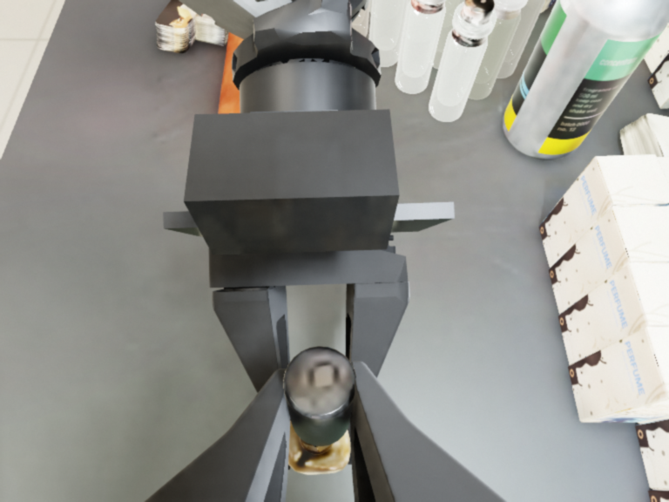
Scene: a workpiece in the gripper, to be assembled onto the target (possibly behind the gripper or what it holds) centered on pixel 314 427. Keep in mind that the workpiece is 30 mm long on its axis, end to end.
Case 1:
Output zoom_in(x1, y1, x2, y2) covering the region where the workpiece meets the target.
zoom_in(240, 350, 370, 480)
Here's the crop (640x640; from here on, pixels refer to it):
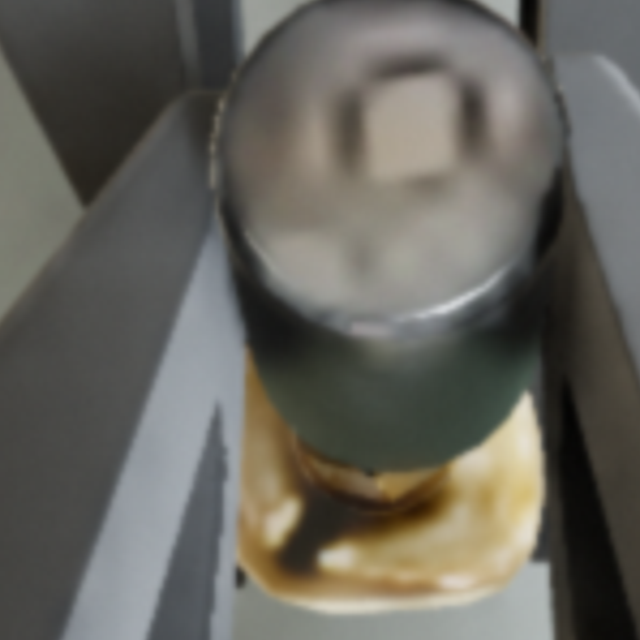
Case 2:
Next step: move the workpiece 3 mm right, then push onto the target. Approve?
No. That move goes the wrong way. Tilt the workpiece's upper end 7 deg down in the image, pivoting on its bottom. Move the workpiece 3 mm left. Then guide it straight on.
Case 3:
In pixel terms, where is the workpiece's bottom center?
(396, 321)
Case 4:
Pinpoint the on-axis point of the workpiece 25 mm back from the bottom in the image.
(393, 178)
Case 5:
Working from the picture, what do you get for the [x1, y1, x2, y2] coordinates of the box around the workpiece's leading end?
[249, 174, 543, 478]
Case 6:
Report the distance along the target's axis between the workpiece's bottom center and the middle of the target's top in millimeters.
Unclear from nearly end-on: probably 21 to 38 mm. A look from the side would help.
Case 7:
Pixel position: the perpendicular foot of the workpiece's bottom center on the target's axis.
(343, 311)
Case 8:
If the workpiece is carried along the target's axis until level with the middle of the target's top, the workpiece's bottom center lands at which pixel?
(406, 388)
